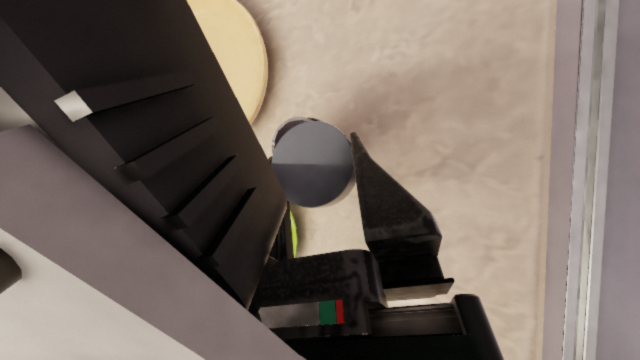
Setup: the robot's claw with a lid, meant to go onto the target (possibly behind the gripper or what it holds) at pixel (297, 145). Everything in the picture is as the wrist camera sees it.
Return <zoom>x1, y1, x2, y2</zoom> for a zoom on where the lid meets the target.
<zoom>210, 60, 430, 280</zoom>
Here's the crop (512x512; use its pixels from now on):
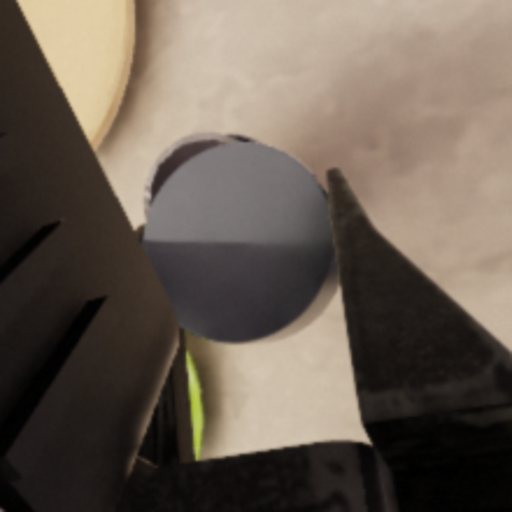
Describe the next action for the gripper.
Tilt the lid's rear end 5.4° toward the bottom of the picture and 4.0° nearer to the camera, pivoting on its leading end. Move the lid 10 mm toward the top of the picture and 25 mm further from the camera. Then guide it straight on.
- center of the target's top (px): [202, 198]
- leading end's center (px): [254, 252]
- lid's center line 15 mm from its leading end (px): [236, 242]
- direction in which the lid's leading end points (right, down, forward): [0.30, 0.11, 0.95]
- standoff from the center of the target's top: 15 mm
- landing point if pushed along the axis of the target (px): [268, 254]
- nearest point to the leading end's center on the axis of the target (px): [183, 190]
